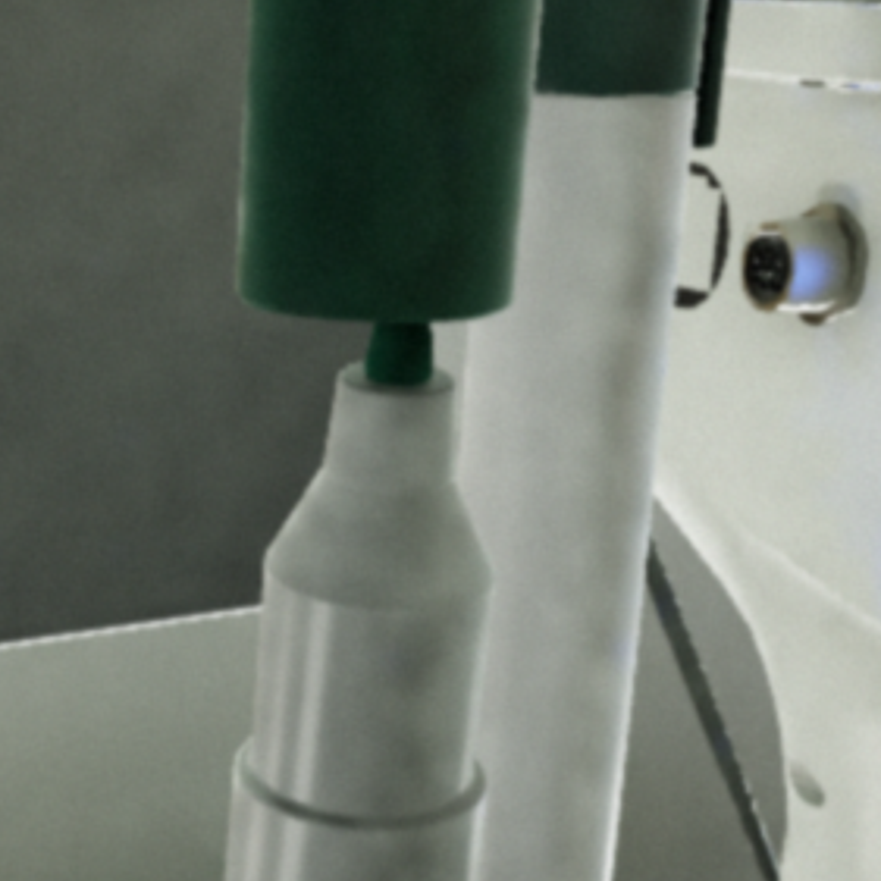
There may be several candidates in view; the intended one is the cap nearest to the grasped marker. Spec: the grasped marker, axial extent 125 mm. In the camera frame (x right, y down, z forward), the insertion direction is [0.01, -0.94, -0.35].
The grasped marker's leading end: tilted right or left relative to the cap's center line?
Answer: right
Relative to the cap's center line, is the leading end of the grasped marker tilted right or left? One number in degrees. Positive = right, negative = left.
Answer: 2
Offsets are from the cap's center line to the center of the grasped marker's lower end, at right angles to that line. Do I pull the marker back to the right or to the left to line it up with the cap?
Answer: left
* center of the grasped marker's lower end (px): x=404, y=309
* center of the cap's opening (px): x=373, y=300
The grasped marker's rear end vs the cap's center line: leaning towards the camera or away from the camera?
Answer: away
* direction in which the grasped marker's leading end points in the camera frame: [0.02, -0.88, -0.47]
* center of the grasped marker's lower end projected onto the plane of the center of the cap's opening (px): x=404, y=300
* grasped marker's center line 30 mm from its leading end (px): x=363, y=767
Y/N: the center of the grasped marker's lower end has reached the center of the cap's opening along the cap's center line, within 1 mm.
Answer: yes
